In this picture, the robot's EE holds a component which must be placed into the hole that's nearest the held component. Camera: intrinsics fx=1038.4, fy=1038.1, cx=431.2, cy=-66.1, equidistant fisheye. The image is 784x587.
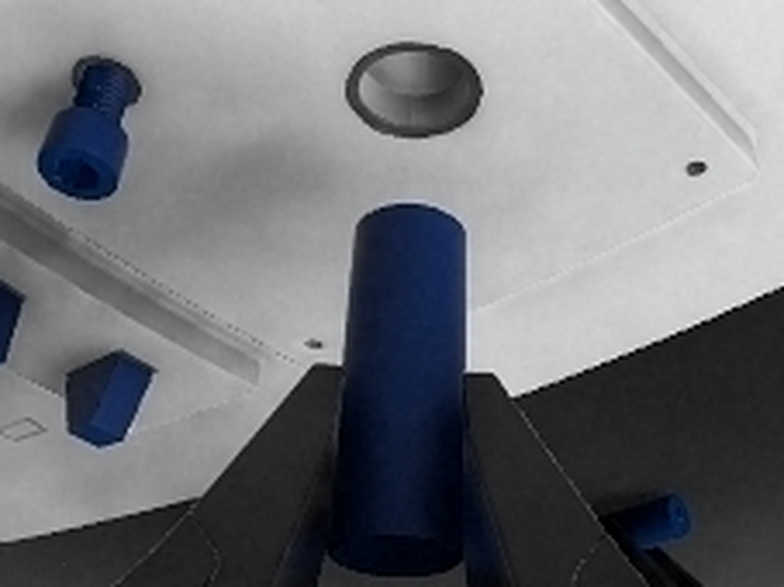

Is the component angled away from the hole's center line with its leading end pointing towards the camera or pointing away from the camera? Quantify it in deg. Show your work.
If it were straight, the component would be seen about 54° from end-on
It's seen about 54° from end-on
Its tail end leans 54 - 54 = 0°
=> 0°
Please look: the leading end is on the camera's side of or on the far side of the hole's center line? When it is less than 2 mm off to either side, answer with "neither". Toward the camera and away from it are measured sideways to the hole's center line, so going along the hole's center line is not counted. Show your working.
Leading end at (410,234), hole at (414,92)
Gap along the axis ≈ 21.7 mm
Pushed straight in, it lands at (414,124)
Its miss has a component of 32.4 px away from the camera
Scale that way ≈ 4.38 px/mm
Offset = 32.4 / 4.38 = 7.4 mm
=> far side
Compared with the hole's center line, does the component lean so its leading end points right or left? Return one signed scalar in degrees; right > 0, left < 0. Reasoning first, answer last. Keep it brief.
Leading end at (410,234)
30 mm back along its center line: (401,421)
If it were straight, that would be at (403,420)
The difference has a component of 2.1 px left
At about 7.93 px/mm, that's 2.1 / 7.93 = 0.3 mm
Its tail end leans asin(0.3 / 30) = 1° that way, so its leading end points right
=> +1
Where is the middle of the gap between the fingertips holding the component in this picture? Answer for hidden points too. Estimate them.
(412,384)
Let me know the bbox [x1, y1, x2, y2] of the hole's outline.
[358, 51, 470, 129]
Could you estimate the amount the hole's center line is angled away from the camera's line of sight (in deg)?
46°
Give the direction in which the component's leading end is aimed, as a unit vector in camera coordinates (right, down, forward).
[0.03, -0.61, 0.79]
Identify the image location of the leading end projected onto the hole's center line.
(409,203)
